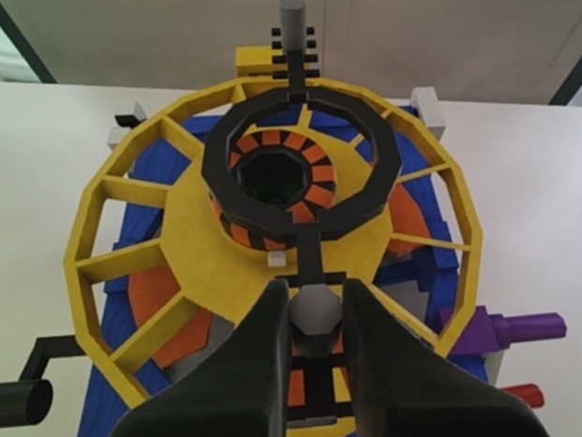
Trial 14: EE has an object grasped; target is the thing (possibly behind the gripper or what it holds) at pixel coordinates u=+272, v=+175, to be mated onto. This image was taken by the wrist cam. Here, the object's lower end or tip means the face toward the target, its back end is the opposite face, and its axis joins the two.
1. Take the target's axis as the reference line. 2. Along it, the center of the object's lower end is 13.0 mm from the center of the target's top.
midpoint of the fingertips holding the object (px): (314, 303)

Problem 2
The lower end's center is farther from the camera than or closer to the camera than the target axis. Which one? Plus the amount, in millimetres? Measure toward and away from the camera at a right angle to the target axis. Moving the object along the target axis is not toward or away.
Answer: 2 mm closer

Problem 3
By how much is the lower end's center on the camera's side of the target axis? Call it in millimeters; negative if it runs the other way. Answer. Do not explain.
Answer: 2
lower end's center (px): (302, 160)
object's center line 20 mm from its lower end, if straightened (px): (301, 130)

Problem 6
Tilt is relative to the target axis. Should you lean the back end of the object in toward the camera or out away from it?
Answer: toward
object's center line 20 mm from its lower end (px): (301, 128)
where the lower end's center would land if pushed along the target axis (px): (302, 177)
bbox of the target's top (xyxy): [208, 128, 334, 232]
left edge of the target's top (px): (207, 181)
